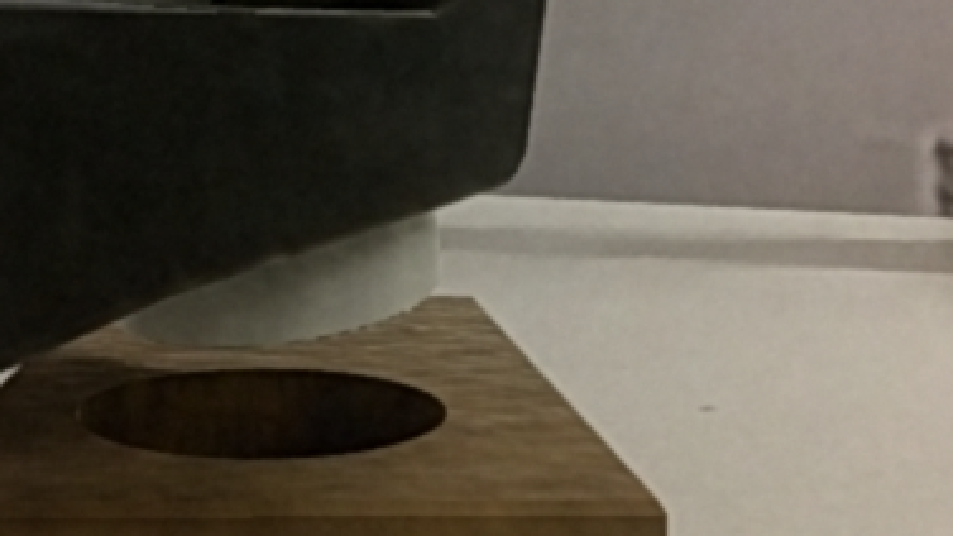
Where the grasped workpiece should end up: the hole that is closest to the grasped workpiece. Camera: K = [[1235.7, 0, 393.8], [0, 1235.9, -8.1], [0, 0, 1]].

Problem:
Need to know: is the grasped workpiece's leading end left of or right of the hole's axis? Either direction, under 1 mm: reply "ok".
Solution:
ok
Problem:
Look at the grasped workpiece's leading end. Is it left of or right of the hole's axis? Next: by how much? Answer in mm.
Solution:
0.5 mm right
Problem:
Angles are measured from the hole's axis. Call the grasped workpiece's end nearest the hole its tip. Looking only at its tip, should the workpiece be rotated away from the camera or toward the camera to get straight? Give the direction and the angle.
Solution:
Toward the camera, 9.2°
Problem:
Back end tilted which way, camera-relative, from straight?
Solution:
Toward the camera.
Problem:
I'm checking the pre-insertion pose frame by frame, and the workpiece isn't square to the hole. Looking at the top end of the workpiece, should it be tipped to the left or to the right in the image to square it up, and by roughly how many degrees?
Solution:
To the right, about 6.6°
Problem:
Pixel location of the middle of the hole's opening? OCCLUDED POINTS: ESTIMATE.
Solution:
(264, 406)
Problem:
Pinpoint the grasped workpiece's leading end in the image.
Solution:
(277, 288)
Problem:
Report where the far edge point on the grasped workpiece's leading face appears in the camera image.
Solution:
(275, 243)
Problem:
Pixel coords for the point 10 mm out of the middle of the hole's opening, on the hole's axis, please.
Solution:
(269, 235)
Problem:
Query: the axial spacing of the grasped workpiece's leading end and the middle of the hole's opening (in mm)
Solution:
6.9
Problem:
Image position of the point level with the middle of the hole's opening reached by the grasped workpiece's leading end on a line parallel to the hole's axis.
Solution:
(273, 407)
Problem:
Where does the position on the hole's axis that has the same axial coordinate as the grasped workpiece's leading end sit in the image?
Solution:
(268, 288)
